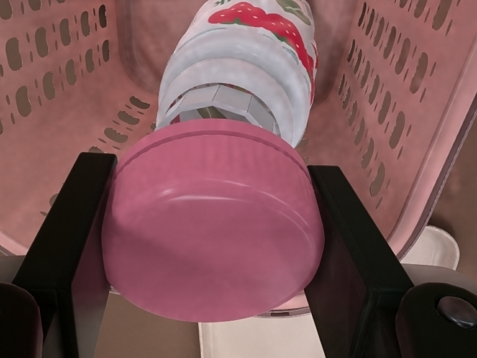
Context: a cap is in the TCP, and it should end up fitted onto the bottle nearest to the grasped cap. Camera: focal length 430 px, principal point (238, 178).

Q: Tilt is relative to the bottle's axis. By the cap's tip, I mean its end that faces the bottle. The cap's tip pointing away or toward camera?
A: toward
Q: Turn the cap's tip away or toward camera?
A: away
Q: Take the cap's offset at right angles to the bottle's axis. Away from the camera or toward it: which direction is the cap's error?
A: Toward the camera.
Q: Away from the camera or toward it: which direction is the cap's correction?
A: Away from the camera.
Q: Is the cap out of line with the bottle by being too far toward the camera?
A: Yes
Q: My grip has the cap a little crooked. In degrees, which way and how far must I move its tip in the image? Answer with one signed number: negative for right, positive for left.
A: -13°
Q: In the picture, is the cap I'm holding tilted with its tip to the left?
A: Yes
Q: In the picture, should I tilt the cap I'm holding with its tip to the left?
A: No
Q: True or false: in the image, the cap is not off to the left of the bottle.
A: True
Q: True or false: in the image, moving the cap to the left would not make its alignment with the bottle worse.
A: True
